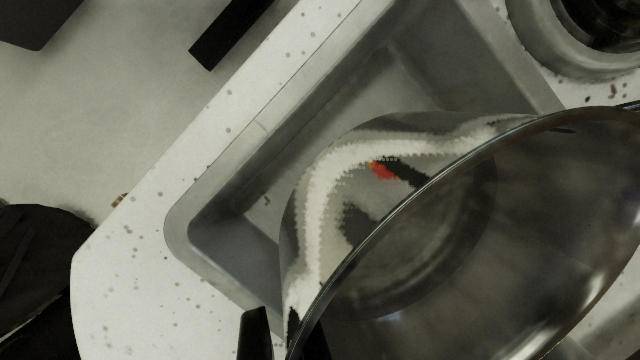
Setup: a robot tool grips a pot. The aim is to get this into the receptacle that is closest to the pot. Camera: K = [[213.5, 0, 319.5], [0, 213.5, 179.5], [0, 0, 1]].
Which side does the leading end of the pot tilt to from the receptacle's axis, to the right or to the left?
Left
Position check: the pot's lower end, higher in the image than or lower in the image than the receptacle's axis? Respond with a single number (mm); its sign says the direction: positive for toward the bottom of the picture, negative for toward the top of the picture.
5.4
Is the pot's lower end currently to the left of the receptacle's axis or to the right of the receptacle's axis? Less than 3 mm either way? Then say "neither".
Left
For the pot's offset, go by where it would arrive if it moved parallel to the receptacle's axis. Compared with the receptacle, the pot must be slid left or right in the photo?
Right
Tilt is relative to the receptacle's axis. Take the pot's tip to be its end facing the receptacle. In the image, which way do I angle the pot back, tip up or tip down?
Tip down
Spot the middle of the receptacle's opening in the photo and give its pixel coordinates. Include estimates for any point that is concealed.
(378,197)
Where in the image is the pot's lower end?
(382,218)
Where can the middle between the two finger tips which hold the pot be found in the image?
(282,322)
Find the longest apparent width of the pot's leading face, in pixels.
190
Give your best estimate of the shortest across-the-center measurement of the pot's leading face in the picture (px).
139
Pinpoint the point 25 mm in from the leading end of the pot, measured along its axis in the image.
(412,248)
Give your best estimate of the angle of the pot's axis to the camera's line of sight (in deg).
47
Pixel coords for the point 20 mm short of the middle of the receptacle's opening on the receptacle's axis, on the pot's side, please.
(389,206)
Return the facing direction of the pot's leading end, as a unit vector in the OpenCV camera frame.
[-0.28, -0.39, 0.88]
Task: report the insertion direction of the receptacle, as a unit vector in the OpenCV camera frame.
[-0.05, -0.18, 0.98]
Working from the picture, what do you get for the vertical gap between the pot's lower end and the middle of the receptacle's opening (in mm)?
26.2
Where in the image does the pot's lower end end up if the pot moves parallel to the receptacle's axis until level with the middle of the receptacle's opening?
(369,205)
